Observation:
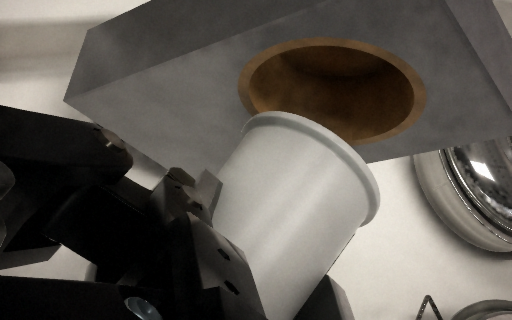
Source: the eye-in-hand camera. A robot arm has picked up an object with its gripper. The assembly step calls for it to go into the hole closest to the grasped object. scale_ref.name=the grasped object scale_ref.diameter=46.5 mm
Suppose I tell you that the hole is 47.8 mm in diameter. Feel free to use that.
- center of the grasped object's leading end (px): (309, 169)
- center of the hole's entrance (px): (329, 98)
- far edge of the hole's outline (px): (324, 140)
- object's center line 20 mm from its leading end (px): (273, 219)
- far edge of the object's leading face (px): (302, 208)
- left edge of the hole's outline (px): (248, 90)
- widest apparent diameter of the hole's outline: 166 px
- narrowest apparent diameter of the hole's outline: 94 px
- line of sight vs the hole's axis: 56 degrees
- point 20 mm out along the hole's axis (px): (323, 158)
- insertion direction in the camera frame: [0.14, -0.87, 0.47]
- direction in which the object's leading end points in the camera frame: [0.54, -0.69, 0.48]
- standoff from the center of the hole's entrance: 17 mm
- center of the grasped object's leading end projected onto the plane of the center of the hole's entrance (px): (315, 120)
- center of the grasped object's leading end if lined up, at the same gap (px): (324, 150)

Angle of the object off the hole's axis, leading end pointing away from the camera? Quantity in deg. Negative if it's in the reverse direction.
7

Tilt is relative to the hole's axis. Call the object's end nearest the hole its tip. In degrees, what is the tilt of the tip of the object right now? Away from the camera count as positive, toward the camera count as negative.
+7°

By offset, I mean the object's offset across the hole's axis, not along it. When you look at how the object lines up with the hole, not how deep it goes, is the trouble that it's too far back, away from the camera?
Yes

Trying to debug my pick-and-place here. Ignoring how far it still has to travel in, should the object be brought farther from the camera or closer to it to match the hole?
Closer

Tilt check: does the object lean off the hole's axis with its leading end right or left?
right

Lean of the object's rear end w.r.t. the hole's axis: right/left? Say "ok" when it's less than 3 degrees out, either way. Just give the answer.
left
